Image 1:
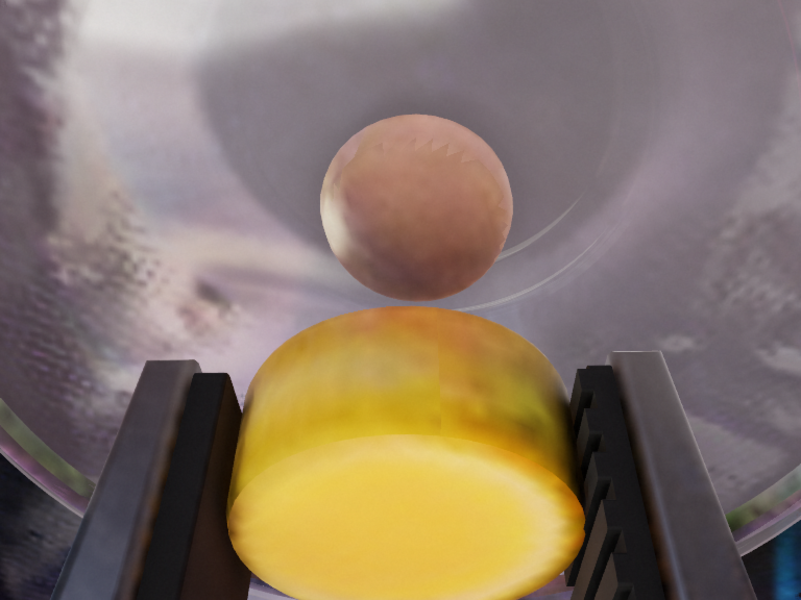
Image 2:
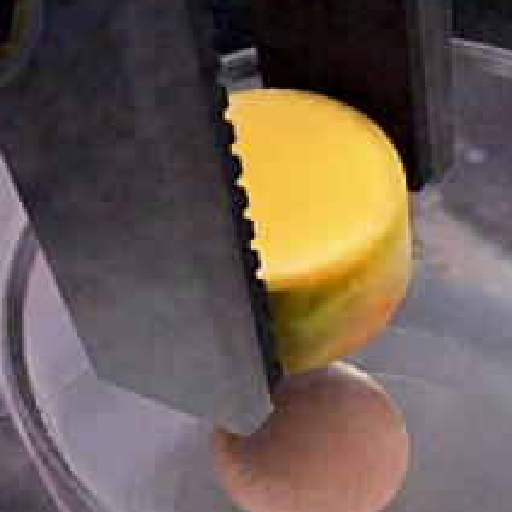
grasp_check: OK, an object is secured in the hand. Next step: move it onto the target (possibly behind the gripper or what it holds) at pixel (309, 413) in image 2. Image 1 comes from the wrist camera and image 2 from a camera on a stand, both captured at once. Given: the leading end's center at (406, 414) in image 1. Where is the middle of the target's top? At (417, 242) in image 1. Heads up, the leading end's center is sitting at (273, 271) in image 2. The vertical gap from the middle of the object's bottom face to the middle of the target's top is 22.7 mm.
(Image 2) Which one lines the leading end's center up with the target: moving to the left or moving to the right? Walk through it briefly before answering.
Leading end at (273, 271), target at (309, 413)
Gap along the axis ≈ 22.7 mm
Pushed straight on, it lands at (272, 390)
Its miss has a component of 37.1 px to the left
Scale that way ≈ 8.07 px/mm
Offset = 37.1 / 8.07 = 4.6 mm
So: right

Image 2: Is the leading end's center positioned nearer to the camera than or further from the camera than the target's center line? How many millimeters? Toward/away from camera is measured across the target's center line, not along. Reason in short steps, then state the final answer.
Image 2: leading end at (273, 271), target at (309, 413)
Image 1: leading end at (406, 414), target at (417, 242)
Let g be the gap along the axis, d the offset away from image 2's camera, and s the offset to the right in image 2
s ≈ -4.6 mm
In image 2 it looks 16.2 mm out along the axis: 0.59 g + 0.81 d + 0.01 s = 16.2
In image 1 it looks -0.4 mm across the axis (right is positive): -0.84 d - 0.54 s = -0.4
Solving: g = 22.8 mm, d = 3.4 mm
So: 3.4 mm further

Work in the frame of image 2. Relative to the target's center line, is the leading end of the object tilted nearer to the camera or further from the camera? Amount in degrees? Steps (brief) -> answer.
Leading end at (273, 271)
10 mm back along its center line: (268, 209)
If it were straight, that would be at (274, 211)
The difference has a component of 2.6 px further from the camera
At about 6.69 px/mm, that's 2.6 / 6.69 = 0.4 mm
Its back end leans asin(0.4 / 10) = 2° that way, so its leading end points nearer to the camera
So: 2° nearer

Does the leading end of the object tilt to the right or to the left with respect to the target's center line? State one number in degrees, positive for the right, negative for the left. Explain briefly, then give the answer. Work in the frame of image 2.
Leading end at (273, 271)
10 mm back along its center line: (268, 209)
If it were straight, that would be at (274, 211)
The difference has a component of 6.5 px to the left
At about 9.09 px/mm, that's 6.5 / 9.09 = 0.7 mm
Its back end leans asin(0.7 / 10) = 4° that way, so its leading end points to the right
So: 4
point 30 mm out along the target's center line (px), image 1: (409, 430)
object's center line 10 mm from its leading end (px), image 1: (403, 501)
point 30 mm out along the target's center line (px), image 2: (315, 252)
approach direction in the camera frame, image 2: [0.00, 0.59, 0.81]
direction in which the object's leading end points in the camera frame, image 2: [0.07, 0.62, 0.78]
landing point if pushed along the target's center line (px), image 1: (412, 280)
